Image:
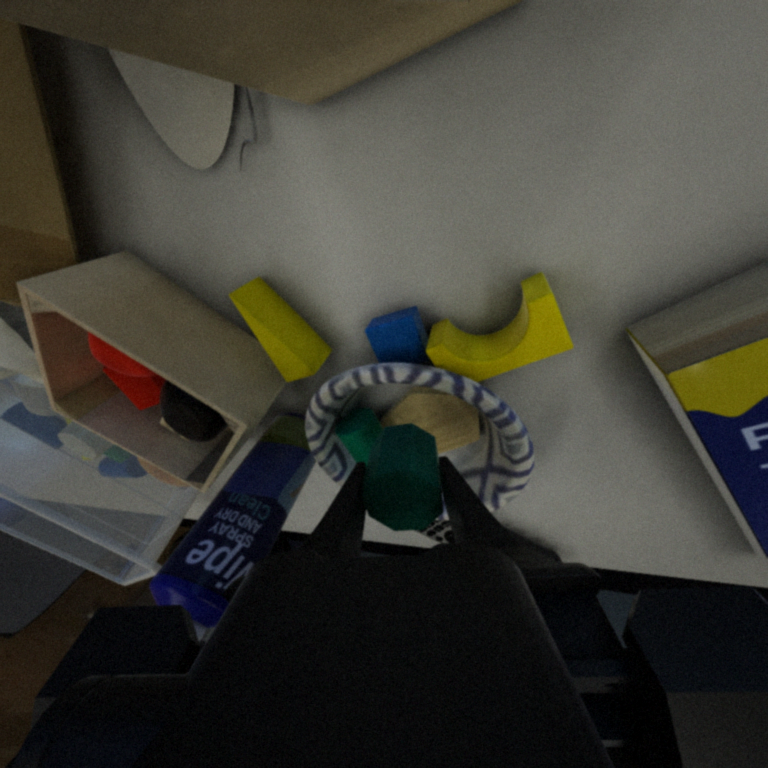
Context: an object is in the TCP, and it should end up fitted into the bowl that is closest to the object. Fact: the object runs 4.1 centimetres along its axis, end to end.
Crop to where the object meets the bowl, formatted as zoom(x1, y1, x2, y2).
zoom(280, 230, 710, 660)
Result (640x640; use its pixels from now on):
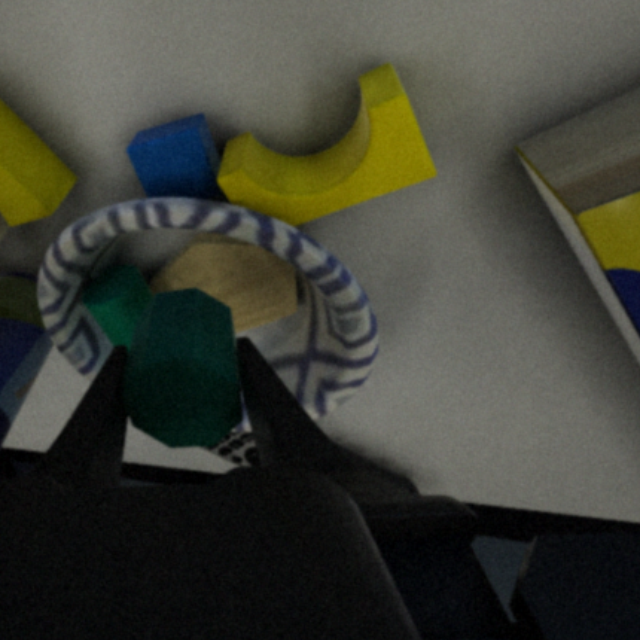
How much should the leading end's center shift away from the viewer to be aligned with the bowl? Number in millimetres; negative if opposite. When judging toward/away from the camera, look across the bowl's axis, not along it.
+21
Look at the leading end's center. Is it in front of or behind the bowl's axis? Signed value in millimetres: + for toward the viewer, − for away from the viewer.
+21
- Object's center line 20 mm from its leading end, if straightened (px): [175, 371]
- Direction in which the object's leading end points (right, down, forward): [0.09, -0.42, 0.90]
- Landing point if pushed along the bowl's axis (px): [190, 311]
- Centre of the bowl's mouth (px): [189, 342]
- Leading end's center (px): [185, 328]
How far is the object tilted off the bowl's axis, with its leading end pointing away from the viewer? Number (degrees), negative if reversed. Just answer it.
+14
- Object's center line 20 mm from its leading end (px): [184, 363]
